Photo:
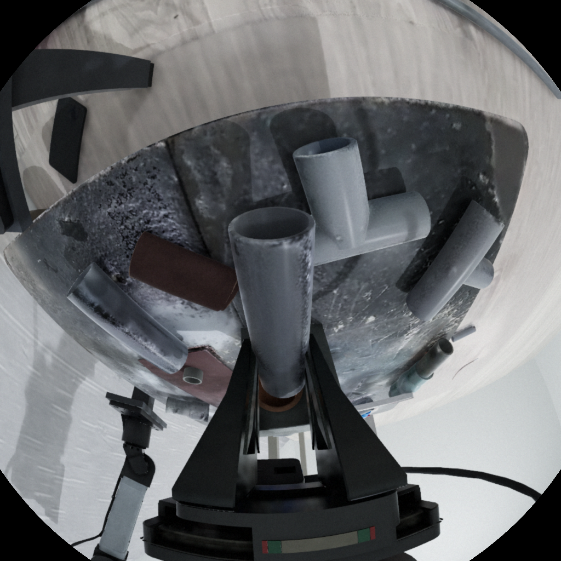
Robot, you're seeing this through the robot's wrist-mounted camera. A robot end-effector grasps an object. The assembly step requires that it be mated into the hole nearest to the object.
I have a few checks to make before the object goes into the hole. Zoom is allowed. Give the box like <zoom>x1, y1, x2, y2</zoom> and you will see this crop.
<zoom>180, 230, 400, 450</zoom>
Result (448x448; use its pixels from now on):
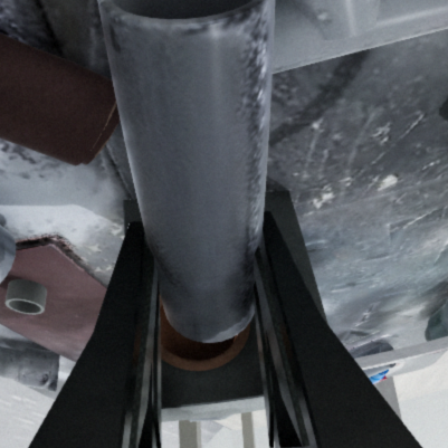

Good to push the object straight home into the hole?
Not yet. Swing the object's tail end 9° right and 3° toward the camera, pivoting on its leading end. Shift the object 2.7 mm left. Then push it straight in.
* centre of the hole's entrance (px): [196, 319]
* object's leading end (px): [209, 301]
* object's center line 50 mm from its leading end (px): [201, 191]
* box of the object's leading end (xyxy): [163, 264, 255, 343]
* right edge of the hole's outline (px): [239, 329]
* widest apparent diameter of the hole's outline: 89 px
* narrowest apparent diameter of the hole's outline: 80 px
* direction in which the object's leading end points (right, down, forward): [0.04, 0.78, 0.62]
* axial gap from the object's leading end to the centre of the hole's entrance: 15.4 mm
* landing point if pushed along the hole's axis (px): [204, 320]
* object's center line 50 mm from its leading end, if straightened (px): [235, 207]
